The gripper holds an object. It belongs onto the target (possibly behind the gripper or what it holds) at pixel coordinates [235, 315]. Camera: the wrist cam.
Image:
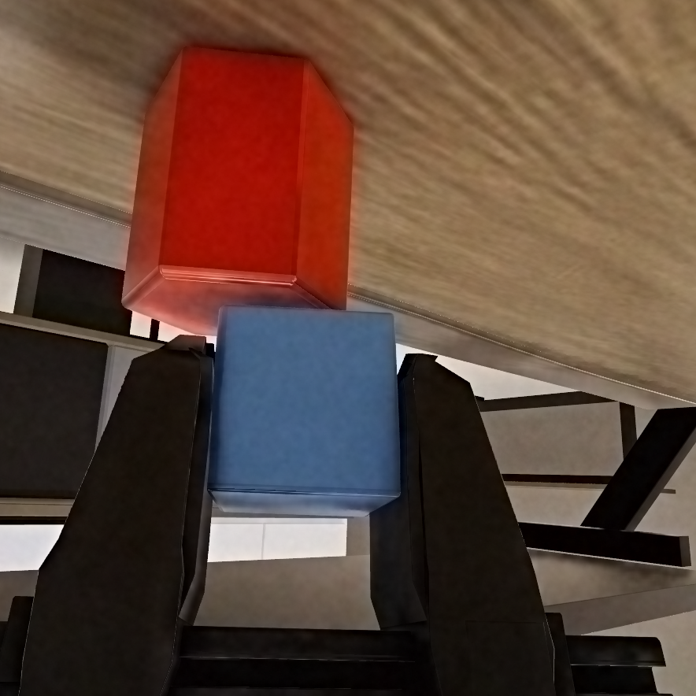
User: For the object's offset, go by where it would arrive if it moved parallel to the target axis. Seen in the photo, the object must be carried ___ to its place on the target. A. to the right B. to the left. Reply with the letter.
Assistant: B
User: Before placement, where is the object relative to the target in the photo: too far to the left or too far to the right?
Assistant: It's too far to the right.
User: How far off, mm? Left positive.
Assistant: -13 mm
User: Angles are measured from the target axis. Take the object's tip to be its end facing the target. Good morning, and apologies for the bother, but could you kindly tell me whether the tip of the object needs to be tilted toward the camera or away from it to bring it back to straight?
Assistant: Toward
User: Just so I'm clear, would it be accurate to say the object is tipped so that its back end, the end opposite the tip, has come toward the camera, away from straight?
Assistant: Yes
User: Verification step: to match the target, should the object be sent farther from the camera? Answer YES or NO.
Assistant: YES
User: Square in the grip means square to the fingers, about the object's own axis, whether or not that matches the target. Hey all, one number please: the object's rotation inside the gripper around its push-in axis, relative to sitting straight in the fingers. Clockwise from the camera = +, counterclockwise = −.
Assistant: -3°
